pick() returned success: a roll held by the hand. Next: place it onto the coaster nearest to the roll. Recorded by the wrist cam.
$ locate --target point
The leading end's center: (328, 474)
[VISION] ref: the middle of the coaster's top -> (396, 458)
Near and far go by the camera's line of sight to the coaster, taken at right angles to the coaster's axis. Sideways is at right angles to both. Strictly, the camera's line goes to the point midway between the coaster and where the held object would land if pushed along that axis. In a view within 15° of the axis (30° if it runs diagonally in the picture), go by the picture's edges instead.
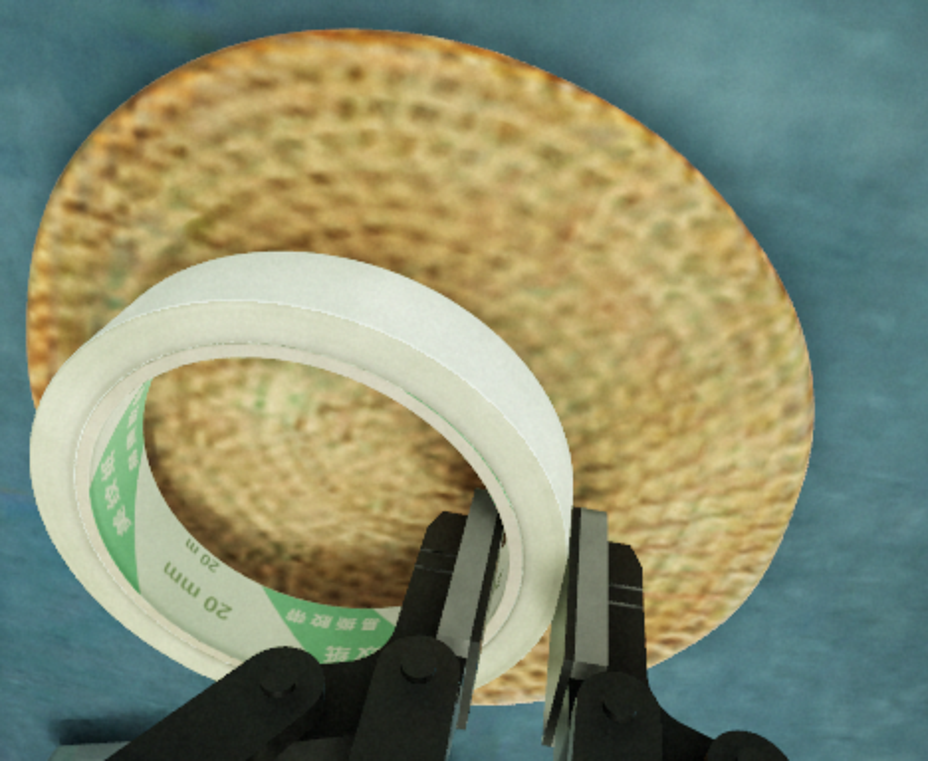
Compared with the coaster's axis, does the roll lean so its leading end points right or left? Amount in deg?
1° left
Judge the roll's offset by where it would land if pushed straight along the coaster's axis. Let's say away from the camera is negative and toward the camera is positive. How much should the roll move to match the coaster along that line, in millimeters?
+8 mm
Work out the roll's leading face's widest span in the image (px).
499
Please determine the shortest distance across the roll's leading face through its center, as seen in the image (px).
367
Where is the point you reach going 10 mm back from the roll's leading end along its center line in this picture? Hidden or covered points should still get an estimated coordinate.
(313, 506)
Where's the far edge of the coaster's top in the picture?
(289, 674)
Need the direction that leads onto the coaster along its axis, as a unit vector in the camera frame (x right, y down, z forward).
[0.13, -0.52, 0.84]
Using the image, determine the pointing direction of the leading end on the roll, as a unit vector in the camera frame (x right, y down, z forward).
[0.12, -0.52, 0.84]
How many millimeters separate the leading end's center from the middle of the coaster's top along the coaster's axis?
4 mm
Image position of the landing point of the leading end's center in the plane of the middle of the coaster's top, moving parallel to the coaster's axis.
(335, 461)
